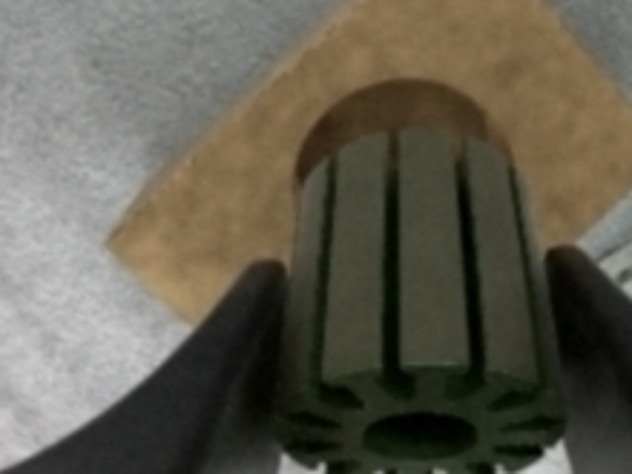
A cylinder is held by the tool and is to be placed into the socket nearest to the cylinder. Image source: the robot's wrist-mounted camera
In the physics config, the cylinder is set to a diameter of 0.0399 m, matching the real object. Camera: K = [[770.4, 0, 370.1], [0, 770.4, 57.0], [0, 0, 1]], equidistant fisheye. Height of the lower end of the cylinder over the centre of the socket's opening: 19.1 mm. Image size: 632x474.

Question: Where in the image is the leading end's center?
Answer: [415, 215]
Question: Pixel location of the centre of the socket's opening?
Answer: [406, 190]
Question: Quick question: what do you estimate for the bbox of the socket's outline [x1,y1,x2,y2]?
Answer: [291, 78, 517, 292]
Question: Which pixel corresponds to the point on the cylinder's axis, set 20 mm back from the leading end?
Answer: [417, 309]
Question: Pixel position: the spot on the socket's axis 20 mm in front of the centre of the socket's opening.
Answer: [419, 226]
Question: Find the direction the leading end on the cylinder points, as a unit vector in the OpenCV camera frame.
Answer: [0.02, -0.57, 0.82]
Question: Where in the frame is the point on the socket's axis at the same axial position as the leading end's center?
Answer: [418, 225]
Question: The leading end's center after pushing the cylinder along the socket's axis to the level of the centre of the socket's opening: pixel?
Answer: [403, 181]
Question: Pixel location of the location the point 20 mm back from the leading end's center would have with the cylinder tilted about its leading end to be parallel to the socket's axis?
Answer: [431, 261]
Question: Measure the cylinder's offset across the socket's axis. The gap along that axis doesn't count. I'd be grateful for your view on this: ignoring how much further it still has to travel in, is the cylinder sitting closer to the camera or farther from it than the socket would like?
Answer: closer
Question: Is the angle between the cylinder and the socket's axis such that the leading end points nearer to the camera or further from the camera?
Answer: Nearer
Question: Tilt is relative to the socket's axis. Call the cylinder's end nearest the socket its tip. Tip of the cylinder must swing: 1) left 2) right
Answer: 1
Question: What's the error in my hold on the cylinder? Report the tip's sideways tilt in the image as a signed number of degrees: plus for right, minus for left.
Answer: 13°
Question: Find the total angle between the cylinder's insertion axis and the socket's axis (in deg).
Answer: 27°
